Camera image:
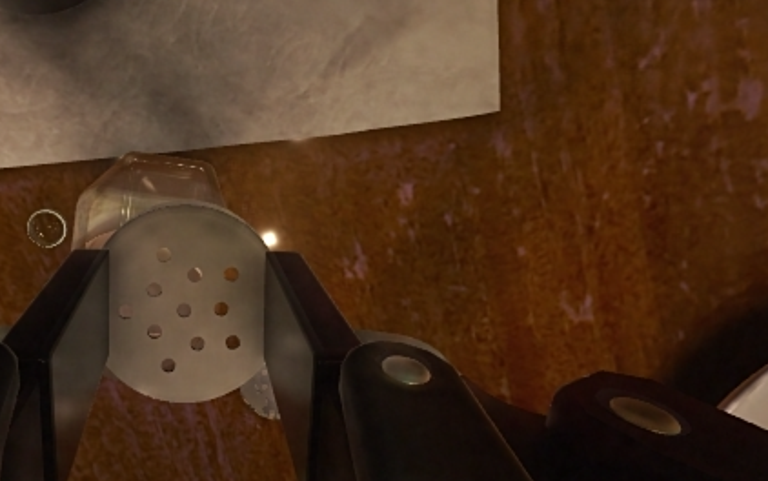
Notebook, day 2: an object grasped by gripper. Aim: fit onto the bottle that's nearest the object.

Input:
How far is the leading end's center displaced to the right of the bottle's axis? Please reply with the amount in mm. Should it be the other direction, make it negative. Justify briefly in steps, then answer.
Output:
Leading end at (185, 292), bottle at (136, 307)
Gap along the axis ≈ 2.9 mm
Pushed straight on, it lands at (186, 286)
Its miss has a component of 45.7 px right
Scale that way ≈ 4.45 px/mm
Offset = 45.7 / 4.45 = 10.3 mm
Answer: 10.3
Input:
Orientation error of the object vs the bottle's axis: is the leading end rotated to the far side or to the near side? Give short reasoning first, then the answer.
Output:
If it were straight, the object would be seen about 25° from end-on
It's seen about 18° from end-on
Its rear end leans 25 - 18 = 7° to the near side, so its leading end points to the far side
Answer: far side
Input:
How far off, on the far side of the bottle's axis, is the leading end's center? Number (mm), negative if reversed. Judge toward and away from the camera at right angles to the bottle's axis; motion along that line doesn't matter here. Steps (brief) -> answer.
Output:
Leading end at (185, 292), bottle at (136, 307)
Gap along the axis ≈ 2.9 mm
Pushed straight on, it lands at (186, 286)
Its miss has a component of 27.8 px to the near side
Scale that way ≈ 4.18 px/mm
Offset = 27.8 / 4.18 = 6.7 mm
Answer: -6.7
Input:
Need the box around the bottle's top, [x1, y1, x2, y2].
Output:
[52, 227, 219, 383]
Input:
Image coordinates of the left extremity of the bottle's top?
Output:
(52, 296)
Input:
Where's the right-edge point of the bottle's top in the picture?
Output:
(219, 319)
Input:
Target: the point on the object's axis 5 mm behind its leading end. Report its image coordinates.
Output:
(185, 299)
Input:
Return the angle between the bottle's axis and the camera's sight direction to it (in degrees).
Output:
27°
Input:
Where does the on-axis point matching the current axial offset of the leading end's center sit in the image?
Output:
(135, 314)
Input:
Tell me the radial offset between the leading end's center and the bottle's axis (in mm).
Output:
12.3 mm
